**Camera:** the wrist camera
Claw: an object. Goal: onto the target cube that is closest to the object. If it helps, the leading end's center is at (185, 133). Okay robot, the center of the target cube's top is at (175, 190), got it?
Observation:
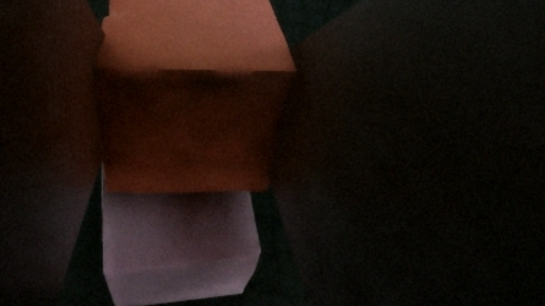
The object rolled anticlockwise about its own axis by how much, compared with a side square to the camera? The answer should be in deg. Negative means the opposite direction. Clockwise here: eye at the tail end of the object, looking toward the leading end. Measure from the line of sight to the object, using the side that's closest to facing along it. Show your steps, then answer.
Across its leading end, its midline runs from (114, 132) to (254, 133)
Square to the camera, that would run from (115, 129) to (255, 136)
So it's rolled about 4° anticlockwise
So: 4
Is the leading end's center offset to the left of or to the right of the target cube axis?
right
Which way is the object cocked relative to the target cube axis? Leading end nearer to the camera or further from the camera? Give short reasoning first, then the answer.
If it were straight, the object would be seen about 33° from end-on
It's seen about 47° from end-on
Its tail end leans 47 - 33 = 14° further from the camera, so its leading end points nearer to the camera
So: nearer
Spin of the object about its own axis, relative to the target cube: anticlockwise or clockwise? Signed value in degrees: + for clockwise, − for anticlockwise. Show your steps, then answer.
Across its leading end, its midline runs from (114, 132) to (254, 133)
Matched to the target cube, that would run from (114, 137) to (253, 129)
So it's rolled about 5° clockwise
So: 5
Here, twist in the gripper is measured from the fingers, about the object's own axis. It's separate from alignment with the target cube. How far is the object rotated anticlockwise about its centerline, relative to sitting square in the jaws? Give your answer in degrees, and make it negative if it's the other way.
2
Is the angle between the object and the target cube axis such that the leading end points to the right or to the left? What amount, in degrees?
0°
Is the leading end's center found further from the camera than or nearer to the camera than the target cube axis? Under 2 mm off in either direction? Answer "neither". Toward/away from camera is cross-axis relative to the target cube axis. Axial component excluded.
further
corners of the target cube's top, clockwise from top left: (100, 134), (236, 124), (264, 255), (98, 276)
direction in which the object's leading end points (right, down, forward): [-0.07, 0.77, 0.63]
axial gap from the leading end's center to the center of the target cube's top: 5.0 mm
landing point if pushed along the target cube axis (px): (185, 144)
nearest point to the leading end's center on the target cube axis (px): (176, 180)
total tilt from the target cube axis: 14°
